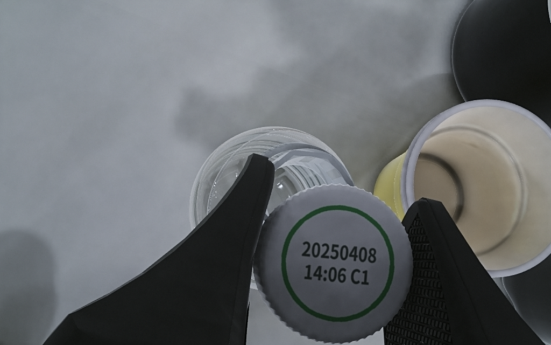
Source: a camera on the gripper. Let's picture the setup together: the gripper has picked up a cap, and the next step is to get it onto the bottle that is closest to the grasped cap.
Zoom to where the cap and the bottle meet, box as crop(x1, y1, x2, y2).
crop(80, 5, 420, 345)
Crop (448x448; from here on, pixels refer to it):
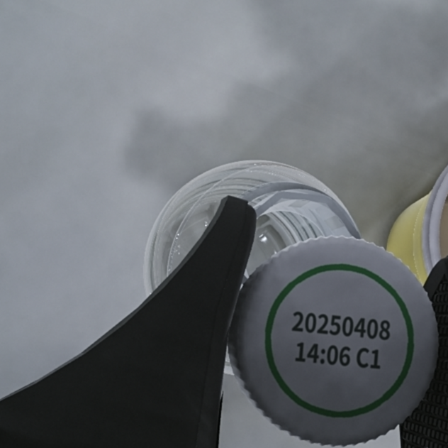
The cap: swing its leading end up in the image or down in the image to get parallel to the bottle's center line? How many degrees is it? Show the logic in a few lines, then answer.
Leading end at (321, 337)
10 mm back along its center line: (334, 339)
If it were straight, that would be at (335, 341)
The difference has a component of 2.1 px up in the image
At about 6.71 px/mm, that's 2.1 / 6.71 = 0.3 mm
Its back end leans asin(0.3 / 10) = 2° that way, so its leading end points down in the image
So: 2 degrees up
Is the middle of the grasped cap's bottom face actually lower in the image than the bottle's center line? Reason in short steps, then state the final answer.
Leading end at (321, 337), bottle at (299, 254)
Gap along the axis ≈ 20.6 mm
Pushed straight on, it lands at (298, 331)
Its miss has a component of 77.1 px down in the image
Scale that way ≈ 5.31 px/mm
Offset = 77.1 / 5.31 = 14.5 mm
So: Yes
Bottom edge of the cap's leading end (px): (323, 436)
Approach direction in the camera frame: [-0.13, 0.09, 0.99]
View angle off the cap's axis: 11 degrees
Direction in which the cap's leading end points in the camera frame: [-0.11, 0.12, 0.99]
